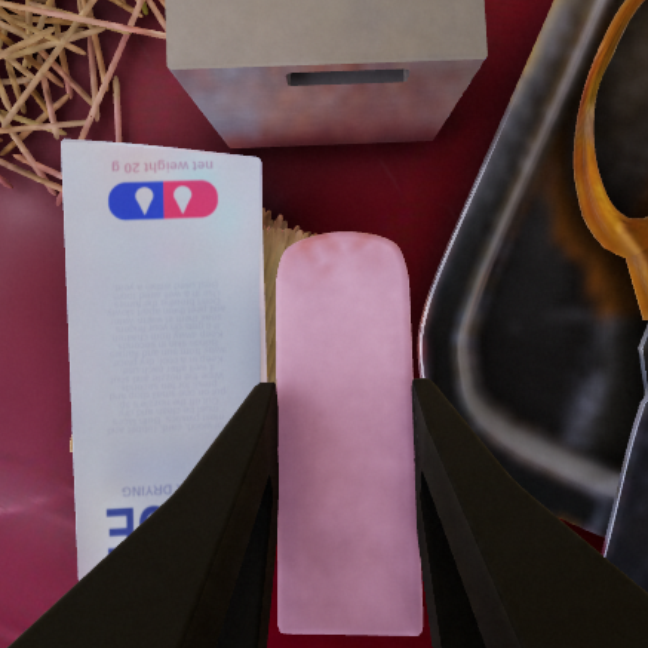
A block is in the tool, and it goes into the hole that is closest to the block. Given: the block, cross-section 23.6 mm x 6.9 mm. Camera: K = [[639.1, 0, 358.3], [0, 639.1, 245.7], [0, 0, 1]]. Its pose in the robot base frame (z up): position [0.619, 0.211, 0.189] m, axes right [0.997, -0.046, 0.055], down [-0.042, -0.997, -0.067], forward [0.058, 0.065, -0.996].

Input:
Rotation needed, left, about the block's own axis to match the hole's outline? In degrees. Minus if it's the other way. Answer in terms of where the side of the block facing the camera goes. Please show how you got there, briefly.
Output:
Across its leading end, its midline runs from (298, 236) to (385, 231)
Matched to the hole, that would run from (297, 234) to (385, 232)
So it's rolled about 8° left
Final answer: -8
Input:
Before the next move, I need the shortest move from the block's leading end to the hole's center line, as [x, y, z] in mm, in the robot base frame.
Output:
[3.0, 0.0, -11.3]
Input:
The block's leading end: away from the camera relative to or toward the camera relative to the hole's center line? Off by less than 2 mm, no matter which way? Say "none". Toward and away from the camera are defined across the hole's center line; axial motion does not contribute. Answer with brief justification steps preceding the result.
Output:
Leading end at (341, 233), hole at (347, 77)
Gap along the axis ≈ 32.8 mm
Pushed straight in, it lands at (333, 58)
Its miss has a component of 20.1 px toward the camera
Scale that way ≈ 1.76 px/mm
Offset = 20.1 / 1.76 = 11.4 mm
Final answer: Toward
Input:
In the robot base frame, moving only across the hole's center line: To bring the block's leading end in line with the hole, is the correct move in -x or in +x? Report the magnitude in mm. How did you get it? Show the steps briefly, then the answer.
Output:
Move right ≈ 2.5 mm, along [1.00, 0.00, 0.04]
Move away from the camera ≈ 11.4 mm, along [0.04, 0.00, -1.00]
x: 2.5 × 1.0 + 11.4 × 0.04 = 3.0 mm
Final answer: 3.0 mm +x
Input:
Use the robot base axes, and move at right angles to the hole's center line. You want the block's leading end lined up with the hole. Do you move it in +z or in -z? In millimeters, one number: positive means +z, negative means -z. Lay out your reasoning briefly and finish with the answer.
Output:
Move right ≈ 2.5 mm, along [1.00, 0.00, 0.04]
Move away from the camera ≈ 11.4 mm, along [0.04, 0.00, -1.00]
z: 2.5 × 0.04 + 11.4 × -1.0 = -11.3 mm
Final answer: -11.3
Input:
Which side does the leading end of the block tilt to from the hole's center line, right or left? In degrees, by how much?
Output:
1 deg right
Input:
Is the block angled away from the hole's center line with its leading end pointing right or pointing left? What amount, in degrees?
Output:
1 deg right
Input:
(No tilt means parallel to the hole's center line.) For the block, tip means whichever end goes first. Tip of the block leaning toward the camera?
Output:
No
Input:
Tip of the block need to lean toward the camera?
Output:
Yes
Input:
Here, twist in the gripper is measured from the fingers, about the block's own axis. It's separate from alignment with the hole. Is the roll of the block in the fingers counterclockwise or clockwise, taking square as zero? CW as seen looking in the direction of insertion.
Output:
Counterclockwise
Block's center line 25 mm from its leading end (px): (345, 373)
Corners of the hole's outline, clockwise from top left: (284, 72), (411, 68), (406, 82), (288, 86)
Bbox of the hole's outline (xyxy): [284, 68, 411, 86]
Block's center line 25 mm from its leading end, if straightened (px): (347, 372)
